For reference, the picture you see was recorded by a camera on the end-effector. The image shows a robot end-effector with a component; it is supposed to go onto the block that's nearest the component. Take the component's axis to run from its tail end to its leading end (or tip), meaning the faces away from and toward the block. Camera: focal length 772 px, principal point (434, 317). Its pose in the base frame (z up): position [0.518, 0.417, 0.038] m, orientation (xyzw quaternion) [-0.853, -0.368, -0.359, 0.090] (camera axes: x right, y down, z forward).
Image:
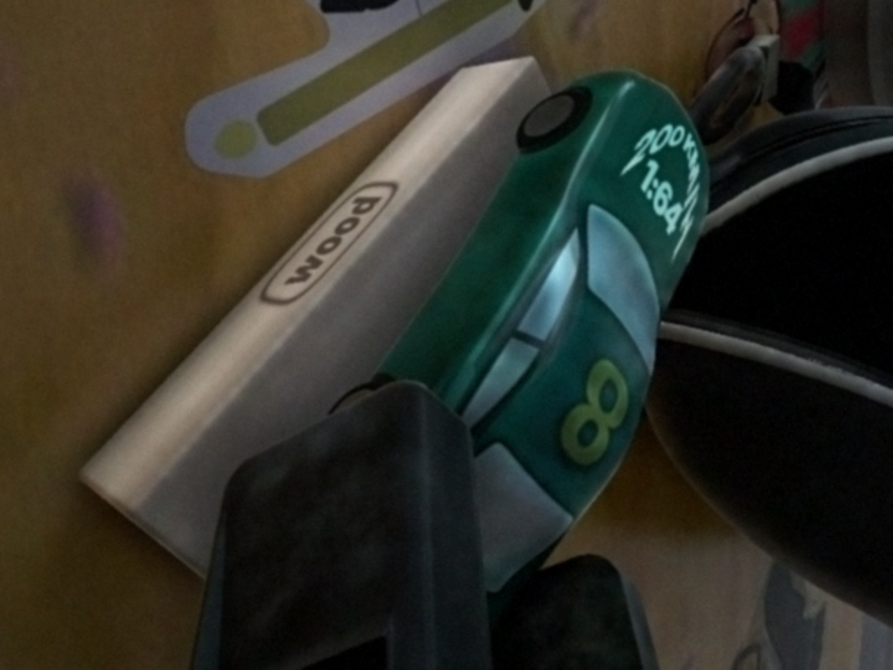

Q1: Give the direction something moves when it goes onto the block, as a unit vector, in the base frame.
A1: [0.00, 0.00, -1.00]

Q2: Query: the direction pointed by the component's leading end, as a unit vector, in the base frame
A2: [0.04, 0.00, -1.00]

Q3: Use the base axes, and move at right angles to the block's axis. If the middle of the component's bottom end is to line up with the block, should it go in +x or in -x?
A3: -x

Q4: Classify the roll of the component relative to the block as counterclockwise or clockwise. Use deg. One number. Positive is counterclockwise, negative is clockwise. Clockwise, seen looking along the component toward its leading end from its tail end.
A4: 6

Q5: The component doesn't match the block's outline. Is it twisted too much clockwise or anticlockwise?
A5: anticlockwise

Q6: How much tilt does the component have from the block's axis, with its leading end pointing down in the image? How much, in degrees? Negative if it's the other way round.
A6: 1

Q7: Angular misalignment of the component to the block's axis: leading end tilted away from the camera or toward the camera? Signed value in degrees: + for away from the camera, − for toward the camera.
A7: 2

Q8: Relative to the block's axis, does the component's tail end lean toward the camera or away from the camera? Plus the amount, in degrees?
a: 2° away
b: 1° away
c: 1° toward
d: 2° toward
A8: d

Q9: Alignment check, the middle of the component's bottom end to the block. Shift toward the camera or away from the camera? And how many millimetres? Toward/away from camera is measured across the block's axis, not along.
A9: 5.5 mm toward

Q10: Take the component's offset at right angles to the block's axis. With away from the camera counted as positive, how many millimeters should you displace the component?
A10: -5.5 mm

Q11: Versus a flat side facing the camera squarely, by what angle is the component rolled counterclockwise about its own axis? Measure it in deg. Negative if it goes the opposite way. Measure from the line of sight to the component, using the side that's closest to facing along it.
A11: -32

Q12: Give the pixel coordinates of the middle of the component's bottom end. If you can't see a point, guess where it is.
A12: (486, 331)

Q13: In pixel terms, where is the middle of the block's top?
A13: (418, 316)

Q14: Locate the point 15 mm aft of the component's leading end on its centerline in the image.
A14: (585, 344)

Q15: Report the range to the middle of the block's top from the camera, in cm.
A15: 9.5 cm

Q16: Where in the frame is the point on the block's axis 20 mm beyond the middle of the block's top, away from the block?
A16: (546, 338)

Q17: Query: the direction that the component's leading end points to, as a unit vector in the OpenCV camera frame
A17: [-0.66, -0.08, 0.75]

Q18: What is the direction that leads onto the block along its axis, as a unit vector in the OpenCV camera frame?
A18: [-0.68, -0.11, 0.73]

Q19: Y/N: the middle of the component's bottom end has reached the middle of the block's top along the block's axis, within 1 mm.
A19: no

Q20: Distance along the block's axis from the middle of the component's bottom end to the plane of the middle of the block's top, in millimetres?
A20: 6.4 mm

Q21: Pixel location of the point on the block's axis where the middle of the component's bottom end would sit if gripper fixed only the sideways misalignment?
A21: (454, 322)

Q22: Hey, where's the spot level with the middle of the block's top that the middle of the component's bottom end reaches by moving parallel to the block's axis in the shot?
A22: (449, 324)

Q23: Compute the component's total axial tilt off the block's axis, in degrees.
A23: 2
